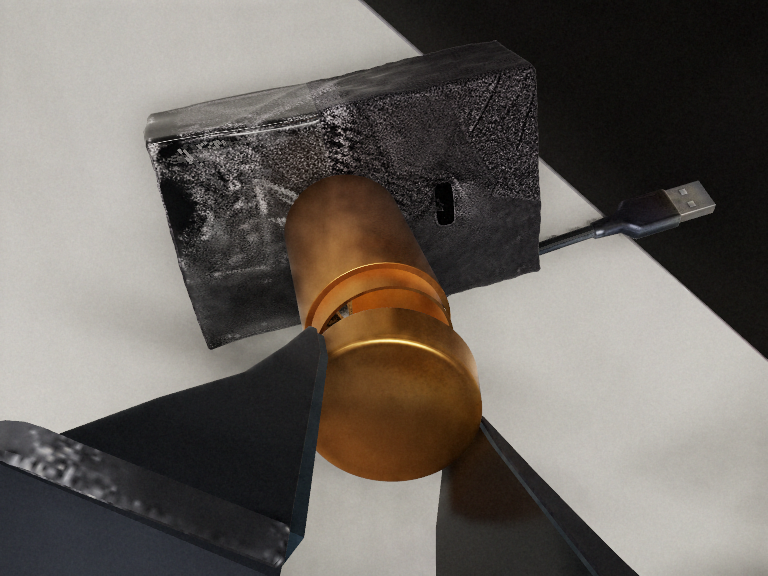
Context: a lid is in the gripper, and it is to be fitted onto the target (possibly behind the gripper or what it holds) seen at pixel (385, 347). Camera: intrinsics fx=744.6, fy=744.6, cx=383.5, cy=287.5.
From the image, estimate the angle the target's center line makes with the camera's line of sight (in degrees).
37°
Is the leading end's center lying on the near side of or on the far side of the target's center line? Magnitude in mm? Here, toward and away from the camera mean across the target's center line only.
Near side, 4.7 mm
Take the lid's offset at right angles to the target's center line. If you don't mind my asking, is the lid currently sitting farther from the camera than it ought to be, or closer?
closer
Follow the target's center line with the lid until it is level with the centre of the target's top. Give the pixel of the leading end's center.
(374, 332)
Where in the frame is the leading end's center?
(390, 381)
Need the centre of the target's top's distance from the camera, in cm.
16.0 cm
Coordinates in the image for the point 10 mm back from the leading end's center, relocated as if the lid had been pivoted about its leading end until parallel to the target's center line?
(402, 414)
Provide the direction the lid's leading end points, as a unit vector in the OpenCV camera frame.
[0.03, -0.49, 0.87]
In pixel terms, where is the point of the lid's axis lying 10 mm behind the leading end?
(389, 414)
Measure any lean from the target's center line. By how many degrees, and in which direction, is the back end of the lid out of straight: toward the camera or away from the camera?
5°, toward the camera
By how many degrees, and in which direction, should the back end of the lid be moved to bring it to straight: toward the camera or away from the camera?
5°, away from the camera
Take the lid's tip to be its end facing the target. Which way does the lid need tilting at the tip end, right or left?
Left
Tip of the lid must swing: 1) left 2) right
1
